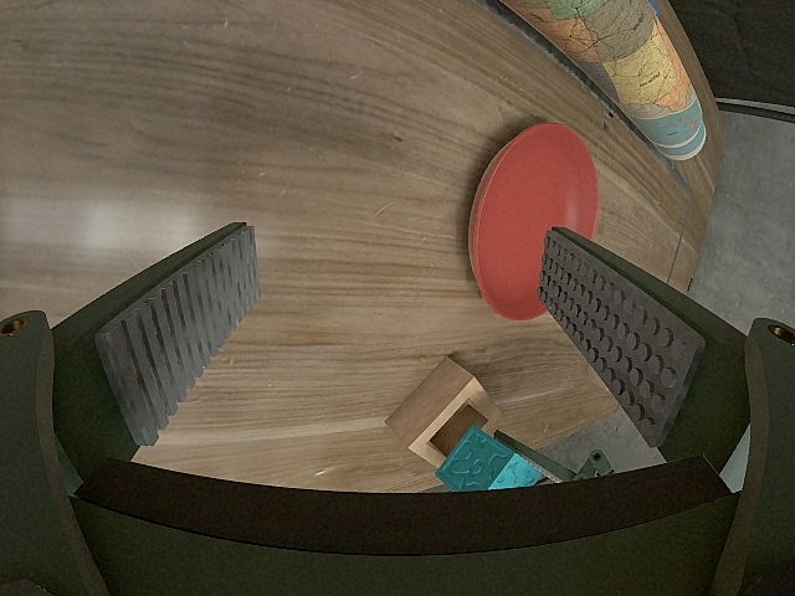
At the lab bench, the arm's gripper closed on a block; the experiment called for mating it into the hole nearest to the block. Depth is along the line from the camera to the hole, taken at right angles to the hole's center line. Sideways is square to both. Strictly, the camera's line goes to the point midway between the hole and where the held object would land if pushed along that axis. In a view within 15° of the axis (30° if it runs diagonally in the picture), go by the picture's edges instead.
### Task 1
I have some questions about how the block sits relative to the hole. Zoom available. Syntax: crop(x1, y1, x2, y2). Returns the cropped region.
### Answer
crop(360, 340, 530, 510)
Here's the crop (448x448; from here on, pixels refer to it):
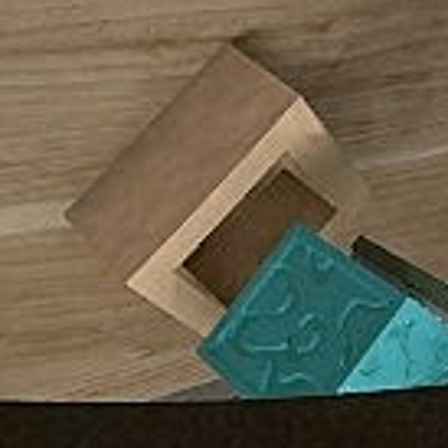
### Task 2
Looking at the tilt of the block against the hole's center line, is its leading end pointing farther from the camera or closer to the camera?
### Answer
farther
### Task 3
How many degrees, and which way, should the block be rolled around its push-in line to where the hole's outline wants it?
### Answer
4.3° clockwise.
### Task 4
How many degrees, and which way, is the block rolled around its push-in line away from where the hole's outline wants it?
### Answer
4.3° counterclockwise.
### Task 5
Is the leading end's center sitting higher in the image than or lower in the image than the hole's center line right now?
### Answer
lower
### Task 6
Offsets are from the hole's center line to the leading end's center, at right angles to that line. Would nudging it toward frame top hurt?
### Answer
No
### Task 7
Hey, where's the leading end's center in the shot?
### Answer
(289, 315)
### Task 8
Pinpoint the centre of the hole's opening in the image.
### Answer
(261, 239)
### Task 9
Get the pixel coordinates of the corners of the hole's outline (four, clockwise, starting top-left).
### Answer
(286, 148), (339, 210), (238, 319), (172, 271)
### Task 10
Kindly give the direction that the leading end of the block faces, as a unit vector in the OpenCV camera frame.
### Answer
[-0.46, -0.17, 0.87]
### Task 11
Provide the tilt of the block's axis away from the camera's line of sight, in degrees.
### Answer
50.9°
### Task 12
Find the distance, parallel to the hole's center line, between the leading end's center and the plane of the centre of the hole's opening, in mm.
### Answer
28.0 mm
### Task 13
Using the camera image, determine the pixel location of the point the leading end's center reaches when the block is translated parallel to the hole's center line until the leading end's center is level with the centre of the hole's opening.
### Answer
(234, 265)
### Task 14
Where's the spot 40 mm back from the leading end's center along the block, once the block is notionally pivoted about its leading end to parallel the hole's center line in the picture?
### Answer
(375, 392)
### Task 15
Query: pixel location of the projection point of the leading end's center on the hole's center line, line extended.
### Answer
(317, 288)
